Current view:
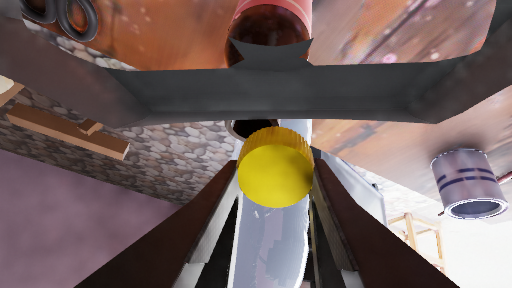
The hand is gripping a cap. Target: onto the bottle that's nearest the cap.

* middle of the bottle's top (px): [251, 127]
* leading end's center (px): [275, 159]
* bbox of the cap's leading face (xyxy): [239, 126, 312, 189]
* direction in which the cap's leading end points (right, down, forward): [0.09, -0.46, 0.89]
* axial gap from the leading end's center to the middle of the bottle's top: 13.5 mm
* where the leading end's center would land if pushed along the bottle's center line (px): [278, 135]

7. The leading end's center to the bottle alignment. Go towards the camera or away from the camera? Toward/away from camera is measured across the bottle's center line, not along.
towards

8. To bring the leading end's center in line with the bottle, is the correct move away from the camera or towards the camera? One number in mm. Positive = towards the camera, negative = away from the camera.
2.8

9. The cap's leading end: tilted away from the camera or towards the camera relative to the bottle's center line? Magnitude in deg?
away, 26 degrees
